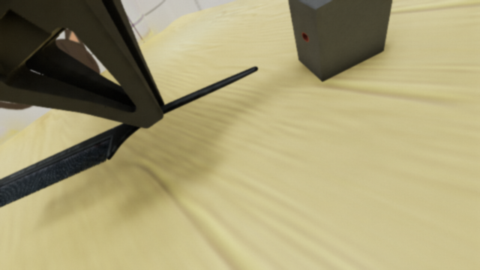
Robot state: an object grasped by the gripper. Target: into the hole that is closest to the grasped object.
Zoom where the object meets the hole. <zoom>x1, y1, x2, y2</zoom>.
<zoom>210, 0, 350, 140</zoom>
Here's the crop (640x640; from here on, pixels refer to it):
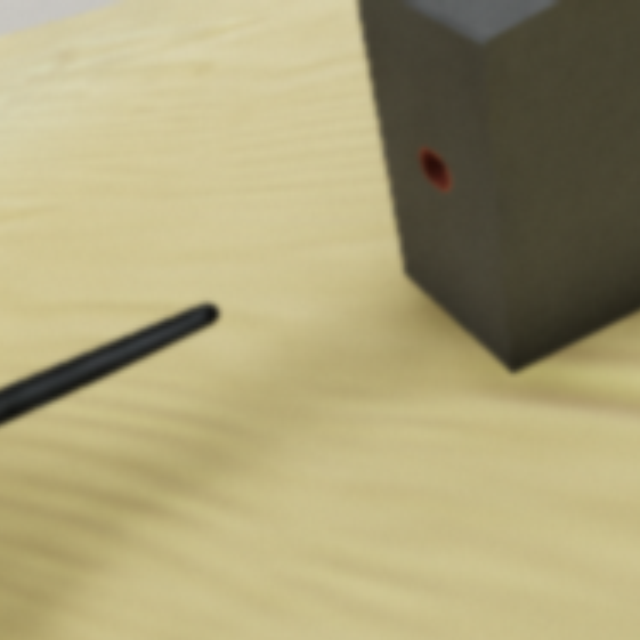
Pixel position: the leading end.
(217, 309)
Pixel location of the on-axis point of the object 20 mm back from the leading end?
(82, 369)
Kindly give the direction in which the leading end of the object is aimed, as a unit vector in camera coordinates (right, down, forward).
[0.92, -0.38, -0.08]
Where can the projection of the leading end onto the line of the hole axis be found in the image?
(205, 290)
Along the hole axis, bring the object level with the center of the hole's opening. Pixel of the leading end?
(452, 186)
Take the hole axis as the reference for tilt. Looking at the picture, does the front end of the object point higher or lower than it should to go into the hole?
lower
